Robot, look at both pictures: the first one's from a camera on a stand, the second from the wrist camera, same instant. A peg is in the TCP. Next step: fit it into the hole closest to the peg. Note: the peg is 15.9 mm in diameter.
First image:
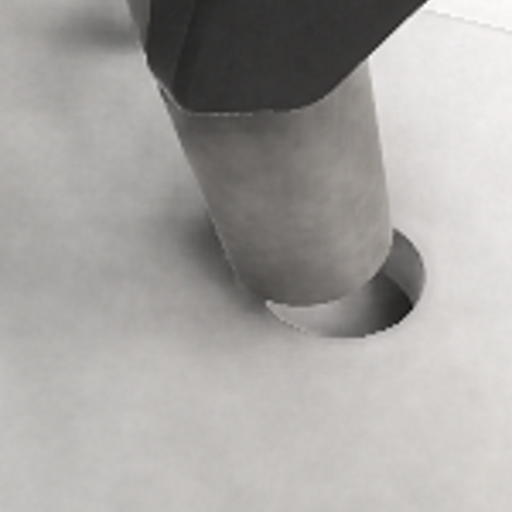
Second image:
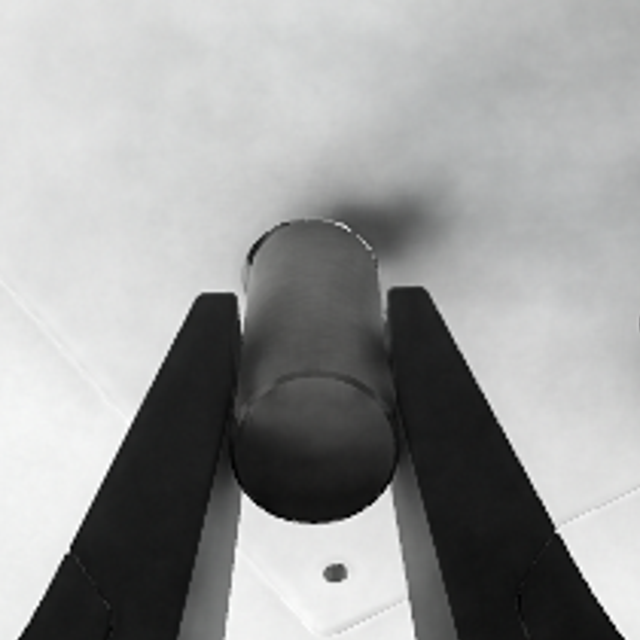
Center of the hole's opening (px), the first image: (340,270)
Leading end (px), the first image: (310,237)
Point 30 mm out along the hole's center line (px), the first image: (352,14)
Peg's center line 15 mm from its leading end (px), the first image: (280,129)
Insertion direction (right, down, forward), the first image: [-0.09, 0.78, 0.62]
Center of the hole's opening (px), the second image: (310,277)
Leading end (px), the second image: (314,280)
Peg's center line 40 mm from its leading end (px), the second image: (314,411)
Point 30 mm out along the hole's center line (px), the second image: (315,416)
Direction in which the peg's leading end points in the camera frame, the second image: [-0.08, -0.33, 0.94]
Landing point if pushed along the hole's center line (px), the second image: (313,253)
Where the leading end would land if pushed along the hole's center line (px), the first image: (310,282)
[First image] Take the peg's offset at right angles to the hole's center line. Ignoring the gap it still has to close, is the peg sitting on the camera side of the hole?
Yes
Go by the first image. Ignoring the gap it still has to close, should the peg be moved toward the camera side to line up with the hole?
No
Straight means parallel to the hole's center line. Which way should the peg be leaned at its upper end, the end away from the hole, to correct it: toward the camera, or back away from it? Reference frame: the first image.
Back away from it
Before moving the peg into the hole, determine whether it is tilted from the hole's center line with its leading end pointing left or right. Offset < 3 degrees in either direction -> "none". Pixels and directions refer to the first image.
Right
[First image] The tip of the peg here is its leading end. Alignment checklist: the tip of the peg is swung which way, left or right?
right
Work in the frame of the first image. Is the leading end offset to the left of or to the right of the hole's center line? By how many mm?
Left, 3.1 mm
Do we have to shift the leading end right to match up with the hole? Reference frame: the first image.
Yes
